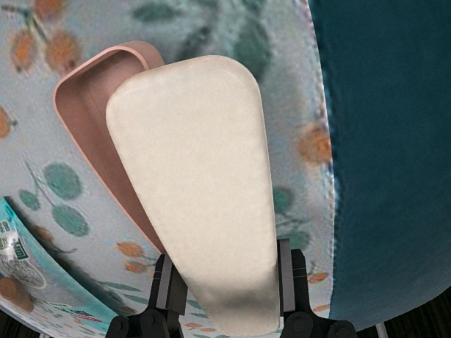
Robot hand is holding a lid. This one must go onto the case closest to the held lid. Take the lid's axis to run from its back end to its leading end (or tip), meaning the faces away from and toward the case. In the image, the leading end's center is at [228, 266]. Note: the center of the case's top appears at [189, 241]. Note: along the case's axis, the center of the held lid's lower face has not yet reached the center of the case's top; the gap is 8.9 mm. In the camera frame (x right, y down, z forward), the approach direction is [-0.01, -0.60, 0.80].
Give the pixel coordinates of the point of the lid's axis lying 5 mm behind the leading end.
[228, 274]
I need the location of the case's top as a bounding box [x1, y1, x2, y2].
[43, 32, 268, 309]
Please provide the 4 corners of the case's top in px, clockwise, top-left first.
[43, 92], [133, 32], [268, 301], [215, 309]
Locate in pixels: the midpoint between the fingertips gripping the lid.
[229, 254]
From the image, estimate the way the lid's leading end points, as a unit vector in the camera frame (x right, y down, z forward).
[0.06, -0.55, 0.83]
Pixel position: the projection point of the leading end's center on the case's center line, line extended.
[188, 254]
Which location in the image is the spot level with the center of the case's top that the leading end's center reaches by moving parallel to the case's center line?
[228, 253]
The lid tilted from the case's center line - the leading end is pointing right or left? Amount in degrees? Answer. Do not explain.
4° right
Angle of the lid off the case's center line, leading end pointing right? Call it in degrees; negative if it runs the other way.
4
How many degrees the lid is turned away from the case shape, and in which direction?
8° clockwise
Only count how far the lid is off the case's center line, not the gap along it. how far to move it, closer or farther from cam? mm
closer, 9 mm
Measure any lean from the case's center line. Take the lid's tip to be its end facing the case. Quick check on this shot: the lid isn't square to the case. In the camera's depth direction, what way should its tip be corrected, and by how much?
Toward the camera, 3°
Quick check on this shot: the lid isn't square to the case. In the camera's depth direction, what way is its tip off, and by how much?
Away from the camera, 3°
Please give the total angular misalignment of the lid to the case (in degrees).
5
